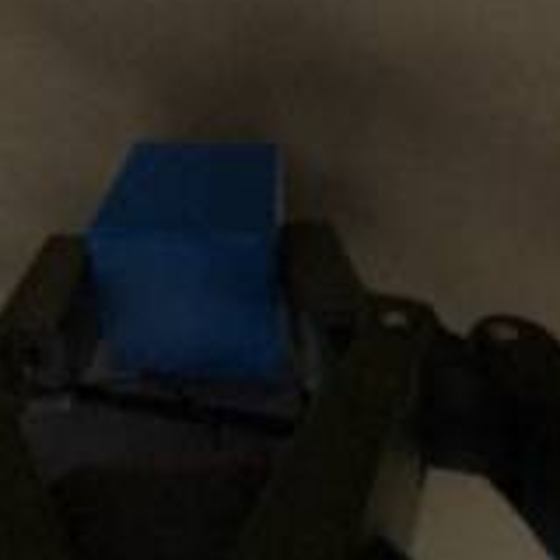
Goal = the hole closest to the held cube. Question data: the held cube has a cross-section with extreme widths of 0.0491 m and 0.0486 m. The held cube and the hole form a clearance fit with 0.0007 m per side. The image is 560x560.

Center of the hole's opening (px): [207, 315]
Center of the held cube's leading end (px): [205, 311]
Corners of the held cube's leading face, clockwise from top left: [151, 256], [283, 263], [279, 387], [109, 372]
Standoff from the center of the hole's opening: 3.4 mm
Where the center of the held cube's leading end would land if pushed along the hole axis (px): [206, 320]

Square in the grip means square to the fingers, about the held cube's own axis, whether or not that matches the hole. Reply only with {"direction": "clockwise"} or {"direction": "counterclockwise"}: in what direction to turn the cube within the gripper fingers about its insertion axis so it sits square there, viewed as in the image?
{"direction": "counterclockwise"}

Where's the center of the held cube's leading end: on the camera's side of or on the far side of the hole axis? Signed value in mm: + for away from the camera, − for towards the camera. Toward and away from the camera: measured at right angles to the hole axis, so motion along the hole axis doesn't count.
-2.0

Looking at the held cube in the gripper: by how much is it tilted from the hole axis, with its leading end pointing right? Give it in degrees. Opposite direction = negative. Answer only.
1

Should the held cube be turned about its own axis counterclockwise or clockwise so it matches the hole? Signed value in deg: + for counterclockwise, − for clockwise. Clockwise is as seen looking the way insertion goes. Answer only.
-3

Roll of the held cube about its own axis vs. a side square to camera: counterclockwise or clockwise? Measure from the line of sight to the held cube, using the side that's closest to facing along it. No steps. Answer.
Clockwise
